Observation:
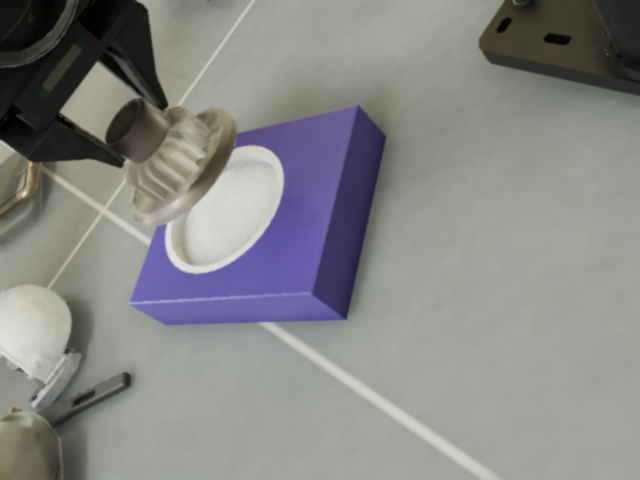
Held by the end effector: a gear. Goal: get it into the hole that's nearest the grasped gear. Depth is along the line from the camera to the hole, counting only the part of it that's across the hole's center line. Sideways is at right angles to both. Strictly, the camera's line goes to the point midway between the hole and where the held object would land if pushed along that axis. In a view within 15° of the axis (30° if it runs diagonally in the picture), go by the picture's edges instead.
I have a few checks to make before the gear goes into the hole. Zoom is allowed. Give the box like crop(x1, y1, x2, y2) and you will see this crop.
crop(90, 40, 420, 370)
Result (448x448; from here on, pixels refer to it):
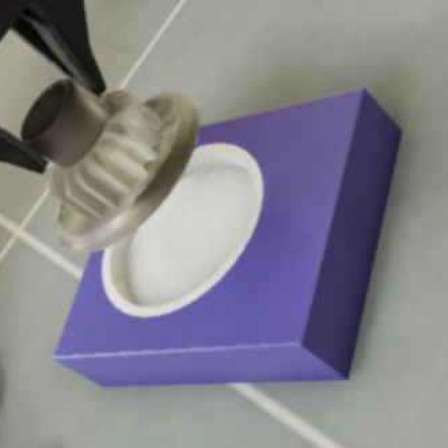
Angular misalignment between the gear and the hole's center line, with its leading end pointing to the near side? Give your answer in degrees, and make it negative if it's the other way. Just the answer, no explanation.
8
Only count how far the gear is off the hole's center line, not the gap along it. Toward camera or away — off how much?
7 mm toward the camera.
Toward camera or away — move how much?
7 mm away from the camera.
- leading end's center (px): (131, 176)
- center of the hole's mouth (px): (179, 227)
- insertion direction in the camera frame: [0.56, 0.47, 0.69]
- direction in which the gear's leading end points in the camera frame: [0.63, 0.52, 0.58]
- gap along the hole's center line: 40 mm
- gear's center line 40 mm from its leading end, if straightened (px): (61, 121)
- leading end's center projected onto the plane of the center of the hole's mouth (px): (193, 224)
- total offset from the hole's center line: 9 mm
